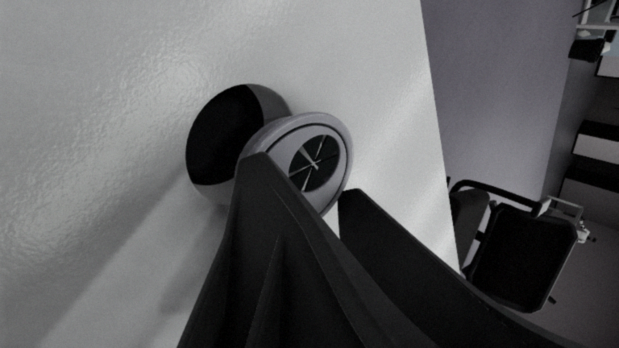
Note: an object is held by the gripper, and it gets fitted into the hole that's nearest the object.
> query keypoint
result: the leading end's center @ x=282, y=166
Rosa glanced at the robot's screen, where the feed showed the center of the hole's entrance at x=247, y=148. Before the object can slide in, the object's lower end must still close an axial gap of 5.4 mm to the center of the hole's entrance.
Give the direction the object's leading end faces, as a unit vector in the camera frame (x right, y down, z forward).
[-0.61, -0.46, 0.65]
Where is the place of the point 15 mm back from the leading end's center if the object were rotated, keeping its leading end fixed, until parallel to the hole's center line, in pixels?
x=305, y=178
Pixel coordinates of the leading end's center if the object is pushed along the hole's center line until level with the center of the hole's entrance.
x=275, y=162
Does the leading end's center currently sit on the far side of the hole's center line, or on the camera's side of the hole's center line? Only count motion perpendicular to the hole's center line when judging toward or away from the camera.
far side
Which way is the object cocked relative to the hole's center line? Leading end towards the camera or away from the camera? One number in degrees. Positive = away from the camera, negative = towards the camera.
+1
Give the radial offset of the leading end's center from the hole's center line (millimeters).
17.6 mm
